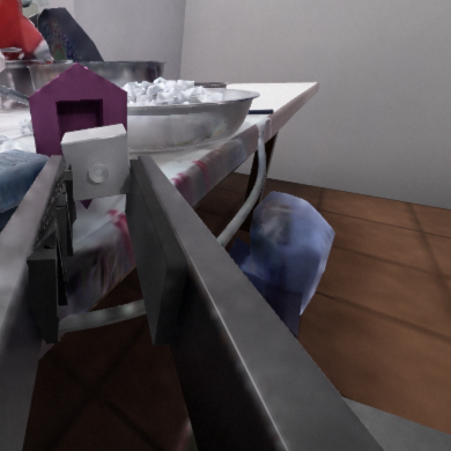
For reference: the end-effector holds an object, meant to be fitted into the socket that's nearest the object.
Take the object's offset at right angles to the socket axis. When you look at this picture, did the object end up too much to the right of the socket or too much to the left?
right

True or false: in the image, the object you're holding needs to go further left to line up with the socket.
True

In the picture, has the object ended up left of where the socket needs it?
No

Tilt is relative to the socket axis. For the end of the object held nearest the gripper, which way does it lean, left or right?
left

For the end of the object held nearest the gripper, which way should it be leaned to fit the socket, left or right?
right

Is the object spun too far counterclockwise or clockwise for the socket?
Counterclockwise

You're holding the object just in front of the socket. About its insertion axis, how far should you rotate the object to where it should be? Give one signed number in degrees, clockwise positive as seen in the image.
+7°

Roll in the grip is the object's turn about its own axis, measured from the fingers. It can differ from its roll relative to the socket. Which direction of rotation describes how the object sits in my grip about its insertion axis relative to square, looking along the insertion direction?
Counterclockwise

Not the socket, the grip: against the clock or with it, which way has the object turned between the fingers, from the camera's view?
against

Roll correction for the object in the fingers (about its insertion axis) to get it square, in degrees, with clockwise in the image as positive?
10°

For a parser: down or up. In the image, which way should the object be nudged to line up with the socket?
up

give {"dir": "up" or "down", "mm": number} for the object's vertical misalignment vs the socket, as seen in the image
{"dir": "down", "mm": 4}

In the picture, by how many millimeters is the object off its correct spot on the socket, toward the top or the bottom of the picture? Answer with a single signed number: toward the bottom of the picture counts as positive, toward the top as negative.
+4 mm
